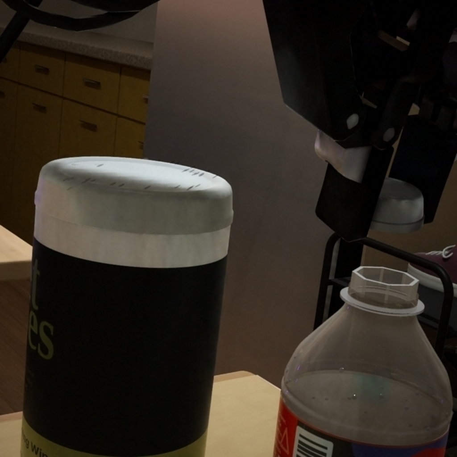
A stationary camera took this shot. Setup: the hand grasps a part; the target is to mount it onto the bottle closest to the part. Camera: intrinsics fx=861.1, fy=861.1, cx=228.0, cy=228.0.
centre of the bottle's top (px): (385, 275)
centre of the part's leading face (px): (382, 216)
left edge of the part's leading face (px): (342, 209)
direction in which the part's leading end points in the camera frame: [-0.10, 0.91, 0.40]
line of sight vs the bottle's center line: 75 degrees
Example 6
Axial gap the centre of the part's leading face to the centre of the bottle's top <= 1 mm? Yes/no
no
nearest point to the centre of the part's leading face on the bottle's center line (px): (394, 220)
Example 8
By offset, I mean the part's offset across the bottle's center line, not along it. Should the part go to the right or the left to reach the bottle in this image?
The right
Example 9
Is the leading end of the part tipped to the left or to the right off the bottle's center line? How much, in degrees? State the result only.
left, 1 degree
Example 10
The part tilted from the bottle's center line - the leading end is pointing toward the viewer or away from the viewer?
away
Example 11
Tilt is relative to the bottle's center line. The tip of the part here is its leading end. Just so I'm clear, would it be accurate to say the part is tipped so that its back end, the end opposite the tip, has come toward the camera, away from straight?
Yes
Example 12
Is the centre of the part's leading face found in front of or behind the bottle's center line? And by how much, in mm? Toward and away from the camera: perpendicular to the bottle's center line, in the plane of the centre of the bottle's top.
behind, 3.3 mm
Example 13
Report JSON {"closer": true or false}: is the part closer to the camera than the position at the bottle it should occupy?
{"closer": false}
